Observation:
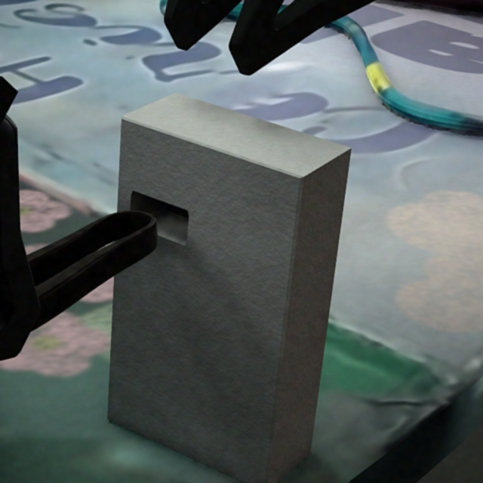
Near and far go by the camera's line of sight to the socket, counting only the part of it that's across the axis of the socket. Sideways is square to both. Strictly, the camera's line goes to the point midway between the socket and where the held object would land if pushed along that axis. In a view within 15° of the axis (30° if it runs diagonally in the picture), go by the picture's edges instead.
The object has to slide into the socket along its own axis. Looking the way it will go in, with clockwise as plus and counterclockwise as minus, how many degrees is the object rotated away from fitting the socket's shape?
-7°
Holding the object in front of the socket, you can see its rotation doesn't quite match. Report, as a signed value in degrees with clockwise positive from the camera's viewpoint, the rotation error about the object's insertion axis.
-7 degrees
